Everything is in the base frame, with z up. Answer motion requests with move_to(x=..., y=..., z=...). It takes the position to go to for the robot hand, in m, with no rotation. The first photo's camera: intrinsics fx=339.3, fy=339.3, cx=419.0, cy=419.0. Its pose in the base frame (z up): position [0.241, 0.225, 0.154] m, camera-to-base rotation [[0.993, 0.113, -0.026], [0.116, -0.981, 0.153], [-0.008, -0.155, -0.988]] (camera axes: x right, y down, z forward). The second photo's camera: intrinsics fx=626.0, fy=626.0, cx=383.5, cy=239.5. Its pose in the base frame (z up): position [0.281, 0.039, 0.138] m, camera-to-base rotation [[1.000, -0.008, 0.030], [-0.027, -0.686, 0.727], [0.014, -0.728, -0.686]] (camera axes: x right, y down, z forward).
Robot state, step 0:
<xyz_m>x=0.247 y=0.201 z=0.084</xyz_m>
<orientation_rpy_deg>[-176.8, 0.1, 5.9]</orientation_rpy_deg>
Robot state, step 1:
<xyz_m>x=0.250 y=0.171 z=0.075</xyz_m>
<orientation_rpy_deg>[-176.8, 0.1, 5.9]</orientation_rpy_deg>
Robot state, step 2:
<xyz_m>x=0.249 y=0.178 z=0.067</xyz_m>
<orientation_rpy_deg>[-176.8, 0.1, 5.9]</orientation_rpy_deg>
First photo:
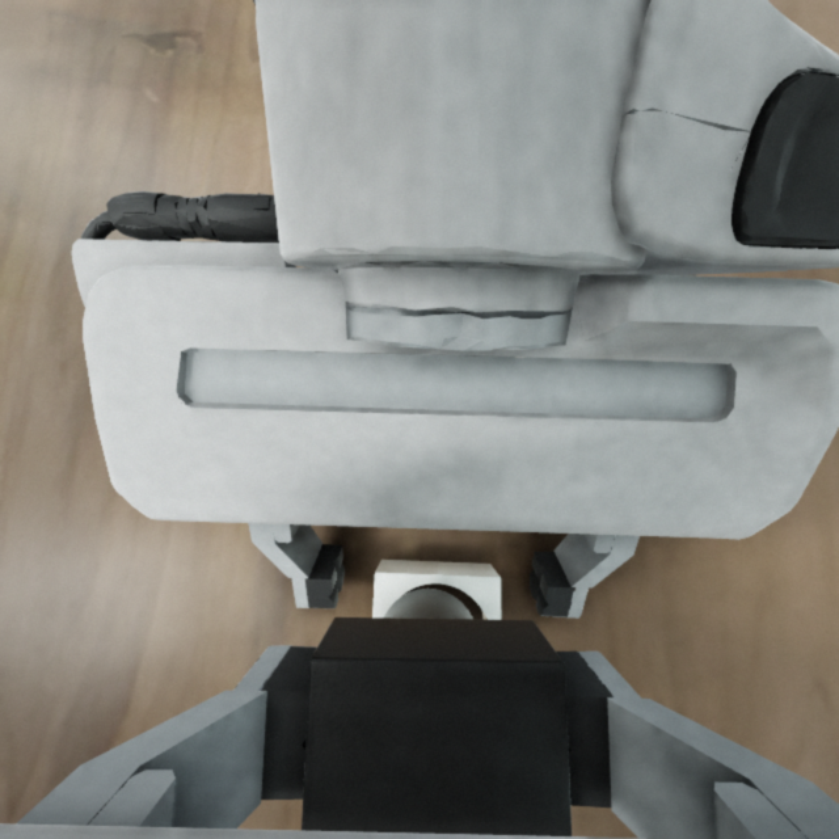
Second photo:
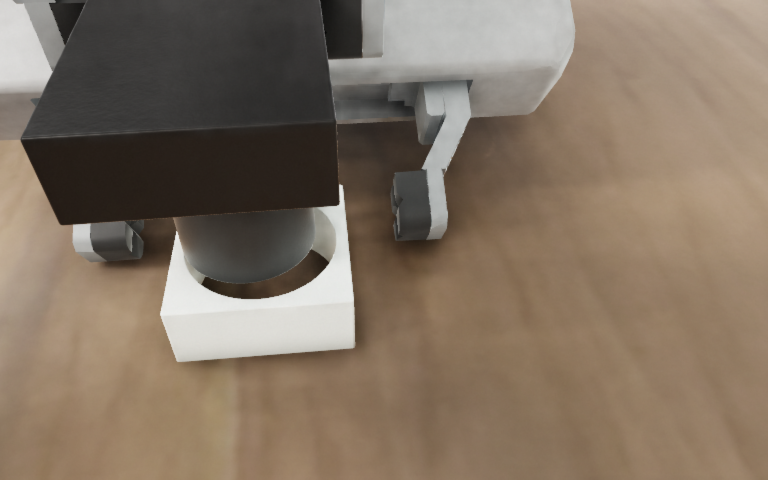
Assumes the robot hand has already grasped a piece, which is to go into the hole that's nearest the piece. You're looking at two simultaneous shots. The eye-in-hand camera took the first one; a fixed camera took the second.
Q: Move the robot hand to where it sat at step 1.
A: move_to(x=0.250, y=0.171, z=0.075)
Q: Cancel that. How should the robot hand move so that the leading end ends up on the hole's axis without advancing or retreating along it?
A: move_to(x=0.252, y=0.177, z=0.067)
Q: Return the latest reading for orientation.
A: [-176.8, 0.1, 5.9]
